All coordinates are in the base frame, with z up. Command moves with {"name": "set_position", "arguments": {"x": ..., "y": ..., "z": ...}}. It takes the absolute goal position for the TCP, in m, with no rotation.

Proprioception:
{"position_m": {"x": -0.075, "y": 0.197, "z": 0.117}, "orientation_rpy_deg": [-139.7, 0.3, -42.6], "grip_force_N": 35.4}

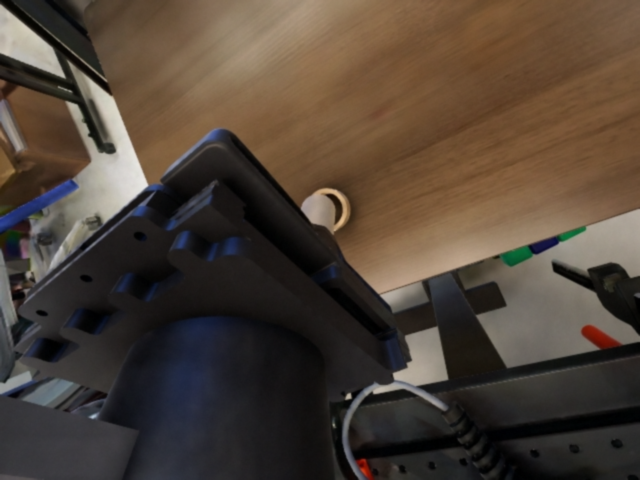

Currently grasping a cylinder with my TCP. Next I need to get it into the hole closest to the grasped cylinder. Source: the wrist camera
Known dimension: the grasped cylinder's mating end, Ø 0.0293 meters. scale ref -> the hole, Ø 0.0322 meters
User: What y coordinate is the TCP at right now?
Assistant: 0.197 m
